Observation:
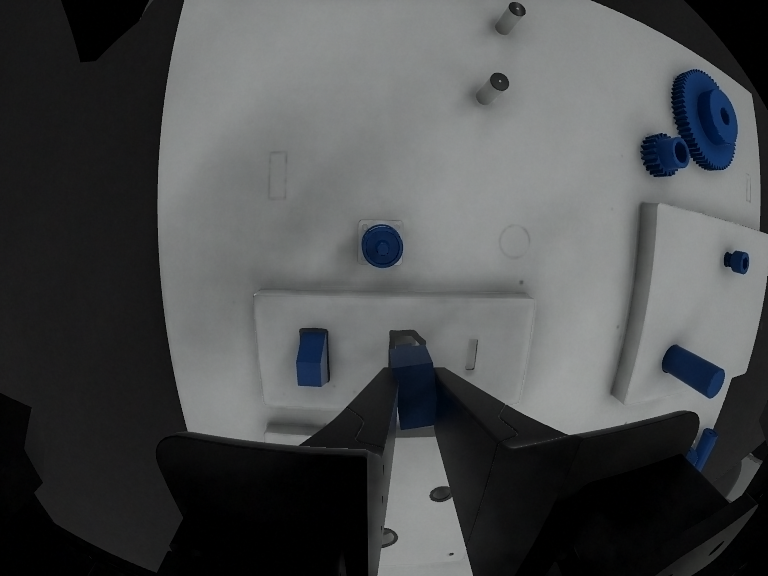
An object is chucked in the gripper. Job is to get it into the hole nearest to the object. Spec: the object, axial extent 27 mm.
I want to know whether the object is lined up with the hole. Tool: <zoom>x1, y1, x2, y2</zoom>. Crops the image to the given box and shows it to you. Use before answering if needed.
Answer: <zoom>360, 290, 480, 410</zoom>
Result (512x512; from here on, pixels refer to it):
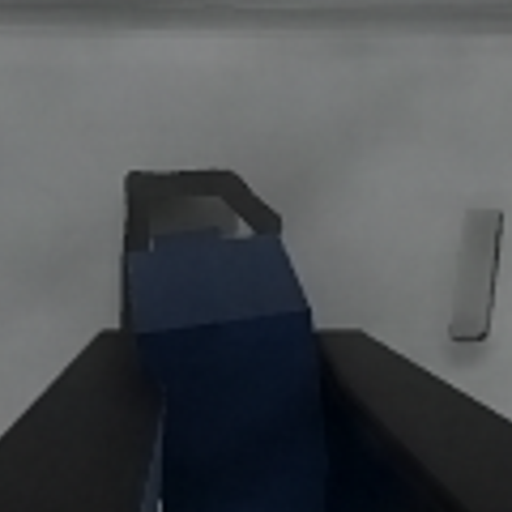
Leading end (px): [206, 319]
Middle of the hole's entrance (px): [199, 286]
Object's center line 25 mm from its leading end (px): [237, 449]
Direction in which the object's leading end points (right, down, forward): [-0.02, -0.15, 0.99]
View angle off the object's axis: 22 degrees
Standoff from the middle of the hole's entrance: 13.3 mm
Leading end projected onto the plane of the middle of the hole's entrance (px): [191, 261]
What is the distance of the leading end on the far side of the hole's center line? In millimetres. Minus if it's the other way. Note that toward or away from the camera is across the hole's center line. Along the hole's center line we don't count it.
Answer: -2.7
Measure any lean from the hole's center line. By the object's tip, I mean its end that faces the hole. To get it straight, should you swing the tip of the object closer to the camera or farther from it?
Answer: closer
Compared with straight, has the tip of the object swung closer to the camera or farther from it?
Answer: farther
